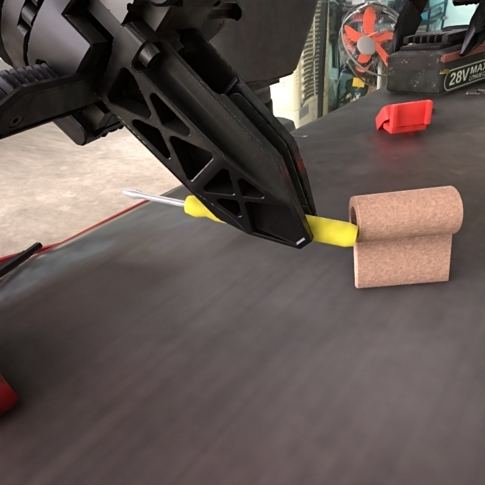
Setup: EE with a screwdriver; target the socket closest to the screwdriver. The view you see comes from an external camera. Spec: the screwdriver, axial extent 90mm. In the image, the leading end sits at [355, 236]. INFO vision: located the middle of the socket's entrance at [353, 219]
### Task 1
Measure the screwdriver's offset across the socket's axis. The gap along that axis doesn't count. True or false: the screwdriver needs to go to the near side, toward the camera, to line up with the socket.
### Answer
False

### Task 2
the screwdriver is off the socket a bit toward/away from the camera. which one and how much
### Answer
toward, 7.2 mm

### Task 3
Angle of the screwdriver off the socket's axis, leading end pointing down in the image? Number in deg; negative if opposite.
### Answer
+16.9

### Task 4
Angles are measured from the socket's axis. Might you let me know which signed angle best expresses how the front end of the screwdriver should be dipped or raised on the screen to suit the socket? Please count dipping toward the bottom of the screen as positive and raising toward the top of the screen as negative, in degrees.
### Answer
-16.9°

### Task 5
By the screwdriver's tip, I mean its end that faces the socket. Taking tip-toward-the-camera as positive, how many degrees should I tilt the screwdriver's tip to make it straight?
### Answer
-9.3 degrees

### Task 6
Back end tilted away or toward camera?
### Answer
away

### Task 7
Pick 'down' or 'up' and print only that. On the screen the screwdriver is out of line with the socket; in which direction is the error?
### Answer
down

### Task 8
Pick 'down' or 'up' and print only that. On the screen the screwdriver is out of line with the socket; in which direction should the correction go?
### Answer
up
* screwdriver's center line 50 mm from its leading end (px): [217, 210]
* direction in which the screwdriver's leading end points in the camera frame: [0.95, 0.20, -0.24]
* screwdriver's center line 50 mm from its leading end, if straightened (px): [210, 250]
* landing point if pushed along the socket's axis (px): [359, 236]
